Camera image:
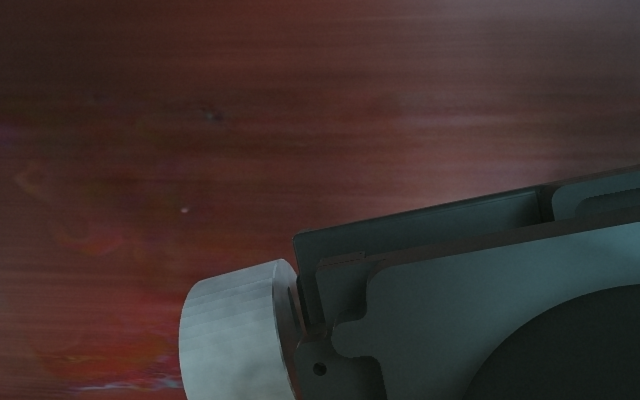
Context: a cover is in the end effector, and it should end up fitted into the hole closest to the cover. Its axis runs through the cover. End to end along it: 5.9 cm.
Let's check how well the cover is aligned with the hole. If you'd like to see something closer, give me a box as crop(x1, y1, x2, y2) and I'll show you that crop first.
crop(180, 210, 360, 390)
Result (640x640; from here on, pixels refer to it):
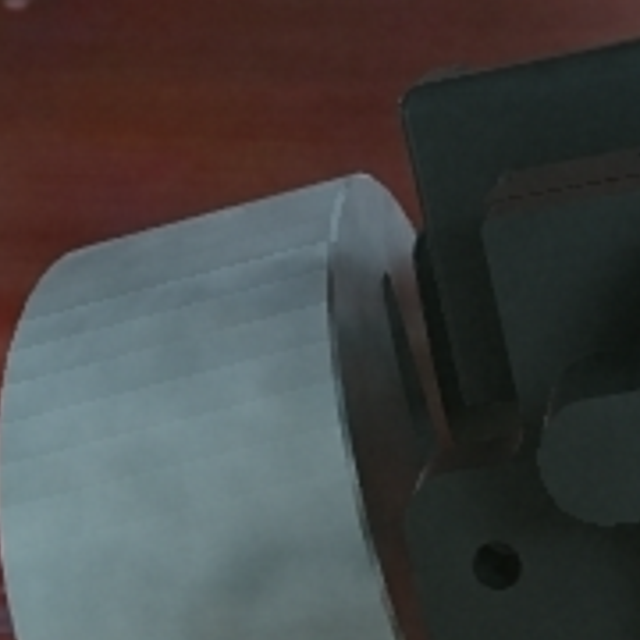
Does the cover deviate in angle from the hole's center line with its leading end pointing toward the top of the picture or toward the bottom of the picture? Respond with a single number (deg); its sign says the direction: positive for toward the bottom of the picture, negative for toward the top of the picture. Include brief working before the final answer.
Leading end at [437, 377]
10 mm back along its center line: [520, 357]
If it were straight, that would be at [518, 356]
The difference has a component of 1.2 px toward the bottom of the picture
At about 8.89 px/mm, that's 1.2 / 8.89 = 0.1 mm
Its back end leans asin(0.1 / 10) = 1° that way, so its leading end points toward the top of the picture
Answer: -1
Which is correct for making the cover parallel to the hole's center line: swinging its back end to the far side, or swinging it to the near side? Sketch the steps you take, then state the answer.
If it were straight, the cover would be seen about 77° from end-on
It's seen about 86° from end-on
Its back end leans 86 - 77 = 9° to the far side, so its leading end points to the near side
Answer: Near side
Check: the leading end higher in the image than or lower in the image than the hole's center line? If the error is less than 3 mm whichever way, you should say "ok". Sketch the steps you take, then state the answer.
Leading end at [437, 377], hole at [426, 435]
Gap along the axis ≈ 2.8 mm
Pushed straight in, it lands at [414, 383]
Its miss has a component of 53.4 px toward the top of the picture
Scale that way ≈ 8.94 px/mm
Offset = 53.4 / 8.94 = 6.0 mm
Answer: Higher
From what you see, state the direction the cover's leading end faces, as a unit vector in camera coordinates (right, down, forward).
[-0.98, 0.22, -0.04]
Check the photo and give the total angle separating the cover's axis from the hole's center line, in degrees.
9°
